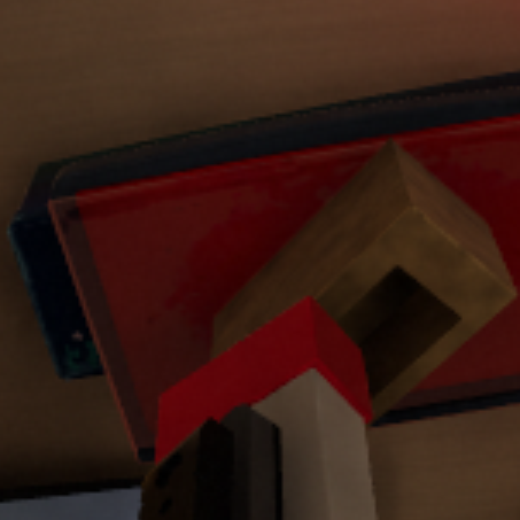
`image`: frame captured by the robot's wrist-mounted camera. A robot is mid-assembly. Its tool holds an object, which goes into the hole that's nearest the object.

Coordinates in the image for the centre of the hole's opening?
(362, 354)

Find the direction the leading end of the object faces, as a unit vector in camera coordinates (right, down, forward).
[-0.02, -0.57, 0.82]

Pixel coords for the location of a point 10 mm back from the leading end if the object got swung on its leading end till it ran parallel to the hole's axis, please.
(260, 403)

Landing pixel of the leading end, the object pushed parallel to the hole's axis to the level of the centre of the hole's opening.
(258, 345)

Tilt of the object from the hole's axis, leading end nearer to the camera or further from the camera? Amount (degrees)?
1° nearer

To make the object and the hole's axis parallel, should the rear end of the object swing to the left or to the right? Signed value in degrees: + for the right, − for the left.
-1

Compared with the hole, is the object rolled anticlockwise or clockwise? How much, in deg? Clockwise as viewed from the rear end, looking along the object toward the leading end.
11° clockwise

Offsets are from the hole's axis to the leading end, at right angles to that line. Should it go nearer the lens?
No

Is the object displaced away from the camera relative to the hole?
No
